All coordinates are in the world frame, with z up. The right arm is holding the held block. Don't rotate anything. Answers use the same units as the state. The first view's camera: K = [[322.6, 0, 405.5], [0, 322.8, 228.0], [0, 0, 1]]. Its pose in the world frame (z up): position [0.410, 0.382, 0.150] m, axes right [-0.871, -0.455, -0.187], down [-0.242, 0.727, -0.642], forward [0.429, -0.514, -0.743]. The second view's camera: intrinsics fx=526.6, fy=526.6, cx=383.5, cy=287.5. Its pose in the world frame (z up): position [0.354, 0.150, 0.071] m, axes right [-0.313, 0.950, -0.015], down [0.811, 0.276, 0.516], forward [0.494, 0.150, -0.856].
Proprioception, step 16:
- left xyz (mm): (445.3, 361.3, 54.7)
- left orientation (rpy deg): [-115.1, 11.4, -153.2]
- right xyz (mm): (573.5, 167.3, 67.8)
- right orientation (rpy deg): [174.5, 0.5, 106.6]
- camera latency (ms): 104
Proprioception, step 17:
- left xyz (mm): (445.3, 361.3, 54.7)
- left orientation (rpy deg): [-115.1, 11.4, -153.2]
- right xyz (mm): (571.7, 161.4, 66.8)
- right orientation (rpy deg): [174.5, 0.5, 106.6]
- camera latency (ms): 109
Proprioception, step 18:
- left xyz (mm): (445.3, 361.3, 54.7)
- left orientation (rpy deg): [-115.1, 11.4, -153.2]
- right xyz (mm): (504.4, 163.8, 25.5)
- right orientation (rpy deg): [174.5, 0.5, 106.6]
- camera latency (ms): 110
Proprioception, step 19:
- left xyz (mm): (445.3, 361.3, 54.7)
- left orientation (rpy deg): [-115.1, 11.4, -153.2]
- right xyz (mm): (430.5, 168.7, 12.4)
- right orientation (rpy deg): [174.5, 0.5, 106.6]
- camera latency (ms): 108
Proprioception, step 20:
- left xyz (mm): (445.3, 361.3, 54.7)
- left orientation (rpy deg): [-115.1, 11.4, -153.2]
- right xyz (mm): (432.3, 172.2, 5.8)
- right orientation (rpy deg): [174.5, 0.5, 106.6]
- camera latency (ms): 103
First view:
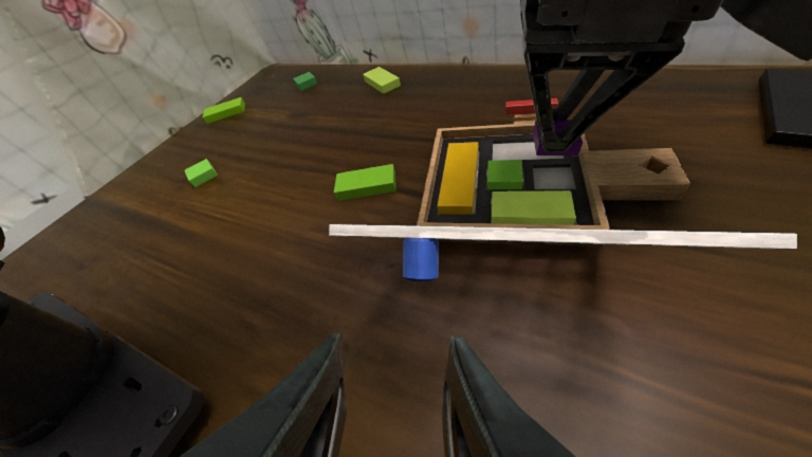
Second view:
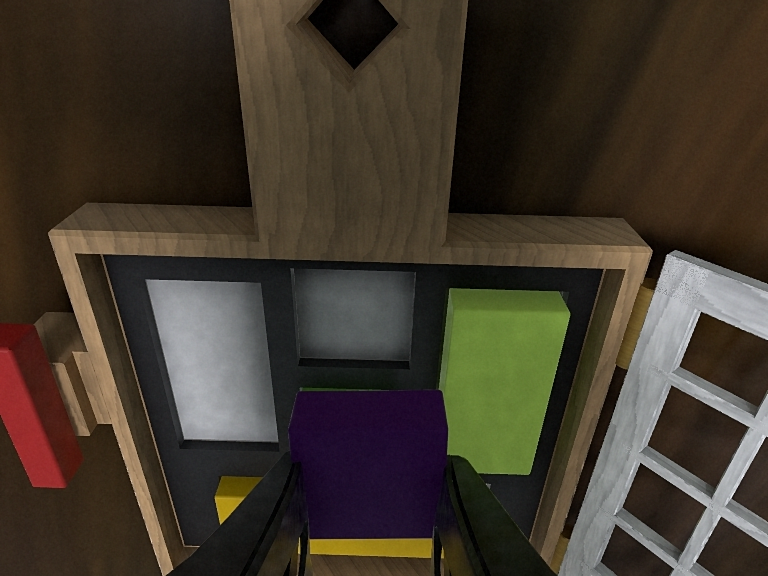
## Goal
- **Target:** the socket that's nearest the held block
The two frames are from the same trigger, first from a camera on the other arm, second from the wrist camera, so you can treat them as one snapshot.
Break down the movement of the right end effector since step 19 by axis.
(1.8, 3.5, -6.6)
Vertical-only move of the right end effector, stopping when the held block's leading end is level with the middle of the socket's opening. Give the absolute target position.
(432.3, 172.2, -29.4)
